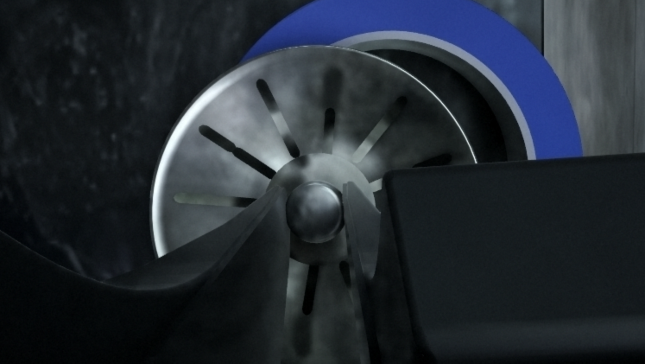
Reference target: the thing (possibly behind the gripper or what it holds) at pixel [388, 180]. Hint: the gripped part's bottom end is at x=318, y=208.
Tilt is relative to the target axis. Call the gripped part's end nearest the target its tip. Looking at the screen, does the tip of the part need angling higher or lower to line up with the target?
Higher
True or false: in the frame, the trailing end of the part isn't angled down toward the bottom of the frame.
True
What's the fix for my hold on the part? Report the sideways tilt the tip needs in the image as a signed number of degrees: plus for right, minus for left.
2°
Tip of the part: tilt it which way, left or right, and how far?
2° to the right
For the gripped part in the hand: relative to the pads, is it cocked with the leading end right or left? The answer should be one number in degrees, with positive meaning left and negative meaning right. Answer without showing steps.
0
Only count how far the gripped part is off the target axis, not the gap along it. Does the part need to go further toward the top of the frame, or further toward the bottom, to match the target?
Further toward the top
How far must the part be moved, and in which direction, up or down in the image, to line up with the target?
7 mm up
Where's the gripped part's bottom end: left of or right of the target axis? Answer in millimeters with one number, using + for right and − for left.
-19
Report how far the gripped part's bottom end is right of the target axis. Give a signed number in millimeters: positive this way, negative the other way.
-19
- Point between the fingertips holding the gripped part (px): x=312, y=196
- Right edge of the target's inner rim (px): x=530, y=181
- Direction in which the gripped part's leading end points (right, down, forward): [0.03, -0.05, 1.00]
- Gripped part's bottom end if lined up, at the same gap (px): x=389, y=182
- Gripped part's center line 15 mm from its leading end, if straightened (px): x=314, y=218
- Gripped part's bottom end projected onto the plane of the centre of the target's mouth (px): x=320, y=205
